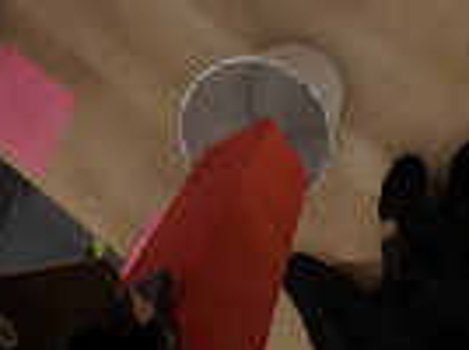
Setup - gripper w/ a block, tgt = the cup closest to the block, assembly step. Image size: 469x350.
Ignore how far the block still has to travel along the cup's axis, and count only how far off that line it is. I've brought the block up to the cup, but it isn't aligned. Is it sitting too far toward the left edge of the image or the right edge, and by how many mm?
The right edge, 8 mm
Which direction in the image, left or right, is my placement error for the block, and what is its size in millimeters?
Right, 8 mm
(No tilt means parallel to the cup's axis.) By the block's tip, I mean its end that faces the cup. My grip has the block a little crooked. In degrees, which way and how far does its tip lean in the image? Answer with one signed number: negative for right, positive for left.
7°
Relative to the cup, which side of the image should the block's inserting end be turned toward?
Right
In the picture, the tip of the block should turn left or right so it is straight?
right
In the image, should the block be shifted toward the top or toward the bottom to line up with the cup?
Toward the top
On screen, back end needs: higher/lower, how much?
Higher, 4°
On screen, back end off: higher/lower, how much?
Lower, 4°
